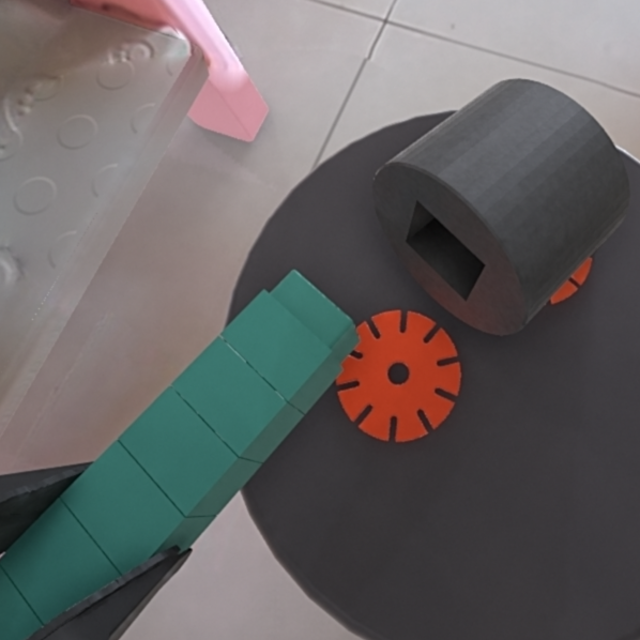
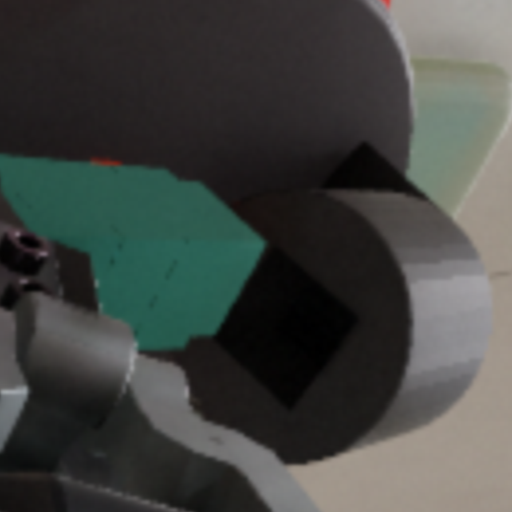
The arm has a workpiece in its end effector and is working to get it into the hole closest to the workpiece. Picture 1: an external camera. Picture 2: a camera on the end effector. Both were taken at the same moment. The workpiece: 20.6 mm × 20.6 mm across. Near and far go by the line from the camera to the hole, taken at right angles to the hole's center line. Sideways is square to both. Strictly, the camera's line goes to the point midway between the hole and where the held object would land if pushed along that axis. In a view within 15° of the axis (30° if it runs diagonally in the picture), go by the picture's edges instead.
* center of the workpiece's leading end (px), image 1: [328, 305]
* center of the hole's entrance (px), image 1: [442, 252]
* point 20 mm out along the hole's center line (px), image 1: [380, 307]
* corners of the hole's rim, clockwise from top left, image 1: [416, 199], [485, 265], [465, 301], [405, 241]
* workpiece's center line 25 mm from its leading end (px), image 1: [248, 393]
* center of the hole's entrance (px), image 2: [283, 327]
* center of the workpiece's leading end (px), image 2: [207, 258]
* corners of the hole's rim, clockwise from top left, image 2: [275, 244], [359, 318], [290, 411], [210, 336]
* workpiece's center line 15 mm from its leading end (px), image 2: [142, 257]
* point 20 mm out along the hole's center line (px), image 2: [226, 335]
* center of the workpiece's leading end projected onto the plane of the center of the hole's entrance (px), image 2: [282, 255]
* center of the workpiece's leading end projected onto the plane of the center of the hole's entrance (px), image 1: [408, 239]

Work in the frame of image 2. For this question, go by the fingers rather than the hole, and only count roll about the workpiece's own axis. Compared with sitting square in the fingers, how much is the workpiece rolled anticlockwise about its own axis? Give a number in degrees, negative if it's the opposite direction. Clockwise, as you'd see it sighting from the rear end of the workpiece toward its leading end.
1

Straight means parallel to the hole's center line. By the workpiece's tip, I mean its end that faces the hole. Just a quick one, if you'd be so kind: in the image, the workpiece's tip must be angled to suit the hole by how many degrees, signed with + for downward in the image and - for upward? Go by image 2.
-2°

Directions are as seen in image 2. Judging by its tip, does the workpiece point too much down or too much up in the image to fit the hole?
down

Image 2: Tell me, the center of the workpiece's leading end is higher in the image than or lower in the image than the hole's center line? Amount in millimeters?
higher, 13.0 mm

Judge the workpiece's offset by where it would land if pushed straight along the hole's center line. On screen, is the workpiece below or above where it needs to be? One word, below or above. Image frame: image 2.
above

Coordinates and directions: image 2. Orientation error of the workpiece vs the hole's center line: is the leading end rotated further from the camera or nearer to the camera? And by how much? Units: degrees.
nearer, 11 deg

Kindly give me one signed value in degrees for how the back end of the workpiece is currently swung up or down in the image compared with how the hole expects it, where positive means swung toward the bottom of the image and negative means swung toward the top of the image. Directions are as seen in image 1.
+8°

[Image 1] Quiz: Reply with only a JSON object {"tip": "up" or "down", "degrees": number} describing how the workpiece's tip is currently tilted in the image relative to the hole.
{"tip": "up", "degrees": 8}
